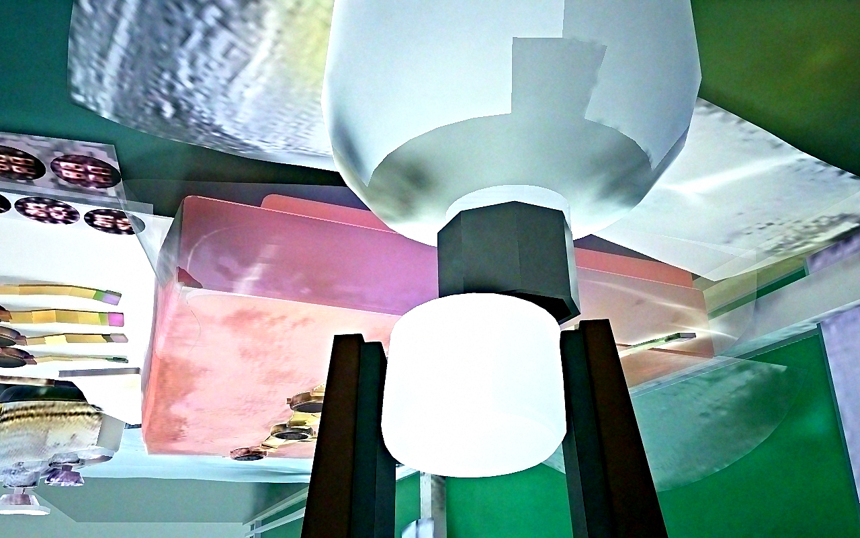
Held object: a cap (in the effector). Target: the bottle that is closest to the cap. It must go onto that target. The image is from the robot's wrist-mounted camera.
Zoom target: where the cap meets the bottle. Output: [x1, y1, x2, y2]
[330, 160, 660, 490]
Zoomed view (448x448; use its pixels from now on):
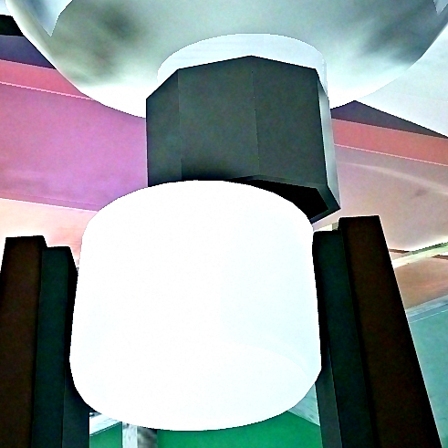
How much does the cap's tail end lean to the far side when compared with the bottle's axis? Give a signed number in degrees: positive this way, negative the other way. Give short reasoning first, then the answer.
If it were straight, the cap would be seen about 73° from end-on
It's seen about 59° from end-on
Its tail end leans 73 - 59 = 14° to the near side, so its leading end points to the far side
Answer: -14
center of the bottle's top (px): [246, 209]
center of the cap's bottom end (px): [197, 245]
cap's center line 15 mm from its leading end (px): [201, 360]
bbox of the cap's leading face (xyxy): [82, 180, 313, 298]
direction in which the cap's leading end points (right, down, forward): [0.00, -0.81, 0.59]
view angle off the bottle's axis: 71°
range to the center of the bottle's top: 11.9 cm
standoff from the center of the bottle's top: 4.1 mm
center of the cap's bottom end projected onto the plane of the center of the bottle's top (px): [195, 213]
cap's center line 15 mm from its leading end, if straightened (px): [202, 370]
